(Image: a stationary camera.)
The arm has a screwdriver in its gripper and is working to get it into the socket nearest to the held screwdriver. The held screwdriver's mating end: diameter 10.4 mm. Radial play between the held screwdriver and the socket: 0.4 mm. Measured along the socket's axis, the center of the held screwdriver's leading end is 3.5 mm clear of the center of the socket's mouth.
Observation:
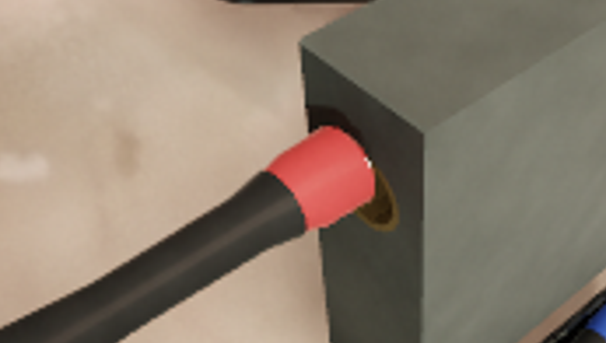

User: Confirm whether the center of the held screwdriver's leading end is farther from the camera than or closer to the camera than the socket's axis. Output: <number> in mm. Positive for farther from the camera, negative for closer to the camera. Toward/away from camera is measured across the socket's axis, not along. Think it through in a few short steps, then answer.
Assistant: Leading end at (351,160), socket at (363,188)
Gap along the axis ≈ 3.5 mm
Pushed straight in, it lands at (372,147)
Its miss has a component of 30.5 px closer to the camera
Scale that way ≈ 3.58 px/mm
Offset = 30.5 / 3.58 = 8.5 mm
Answer: -8.5
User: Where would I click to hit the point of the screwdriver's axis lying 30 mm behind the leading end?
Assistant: (142,289)
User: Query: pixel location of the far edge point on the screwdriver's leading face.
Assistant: (335,170)
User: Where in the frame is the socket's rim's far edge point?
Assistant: (346,197)
